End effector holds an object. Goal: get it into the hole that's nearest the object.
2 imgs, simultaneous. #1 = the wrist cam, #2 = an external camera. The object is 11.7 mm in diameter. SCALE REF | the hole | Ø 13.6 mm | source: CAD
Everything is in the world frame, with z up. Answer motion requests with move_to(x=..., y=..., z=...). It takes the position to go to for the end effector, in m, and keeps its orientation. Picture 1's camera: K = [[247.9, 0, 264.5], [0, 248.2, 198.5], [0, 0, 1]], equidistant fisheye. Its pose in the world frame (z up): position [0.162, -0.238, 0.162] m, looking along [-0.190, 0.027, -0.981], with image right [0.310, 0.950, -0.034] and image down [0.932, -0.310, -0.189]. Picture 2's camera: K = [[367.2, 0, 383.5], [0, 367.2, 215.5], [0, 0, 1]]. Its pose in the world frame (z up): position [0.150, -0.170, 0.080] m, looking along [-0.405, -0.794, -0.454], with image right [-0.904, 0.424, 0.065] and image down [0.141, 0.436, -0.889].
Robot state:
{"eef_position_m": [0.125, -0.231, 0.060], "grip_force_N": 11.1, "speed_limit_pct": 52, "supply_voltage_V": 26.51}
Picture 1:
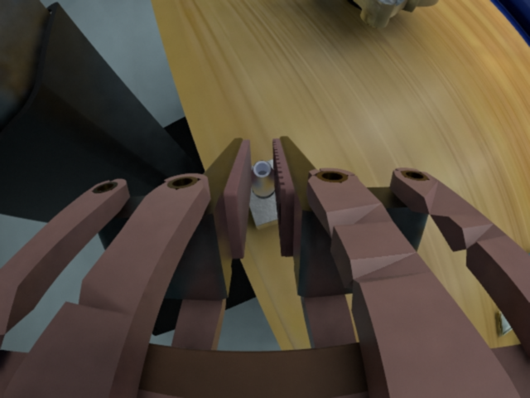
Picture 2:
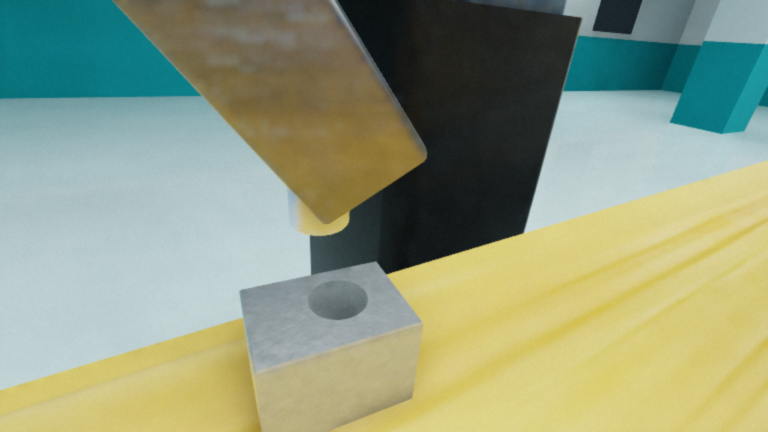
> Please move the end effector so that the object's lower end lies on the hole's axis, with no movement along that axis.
move_to(x=0.121, y=-0.231, z=0.060)

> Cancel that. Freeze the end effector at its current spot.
move_to(x=0.125, y=-0.231, z=0.060)
